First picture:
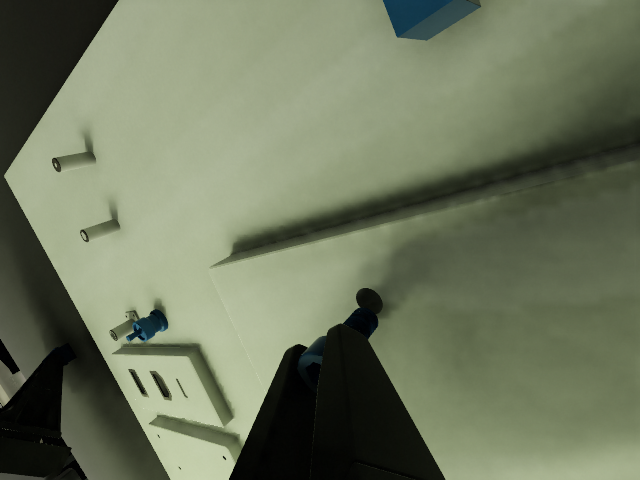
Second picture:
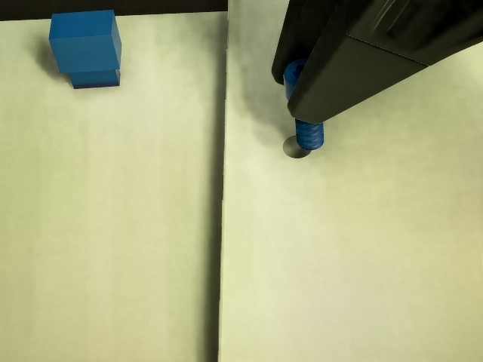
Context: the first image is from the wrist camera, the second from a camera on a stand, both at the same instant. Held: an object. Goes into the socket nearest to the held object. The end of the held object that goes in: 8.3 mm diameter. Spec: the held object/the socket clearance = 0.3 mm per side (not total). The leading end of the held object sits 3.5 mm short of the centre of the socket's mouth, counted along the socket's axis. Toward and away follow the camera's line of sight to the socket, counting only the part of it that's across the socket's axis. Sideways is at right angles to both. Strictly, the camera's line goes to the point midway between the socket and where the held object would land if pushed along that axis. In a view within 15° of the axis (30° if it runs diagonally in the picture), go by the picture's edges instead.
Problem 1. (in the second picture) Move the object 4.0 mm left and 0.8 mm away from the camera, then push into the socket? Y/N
No. Tilt the object's rear end 4 degrees towards the camera, pivoting on its leading end. Then make that move, and push it straight in.
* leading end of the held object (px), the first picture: [366, 318]
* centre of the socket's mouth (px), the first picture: [369, 301]
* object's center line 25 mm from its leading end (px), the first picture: [325, 367]
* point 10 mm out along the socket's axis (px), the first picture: [353, 318]
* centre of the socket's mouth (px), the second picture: [297, 146]
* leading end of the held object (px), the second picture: [310, 141]
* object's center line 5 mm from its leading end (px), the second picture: [309, 129]
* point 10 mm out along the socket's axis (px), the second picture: [296, 125]
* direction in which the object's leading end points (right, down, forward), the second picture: [0.10, 0.65, 0.75]
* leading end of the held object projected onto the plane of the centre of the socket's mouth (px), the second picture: [310, 148]
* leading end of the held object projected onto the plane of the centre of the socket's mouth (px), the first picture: [371, 312]
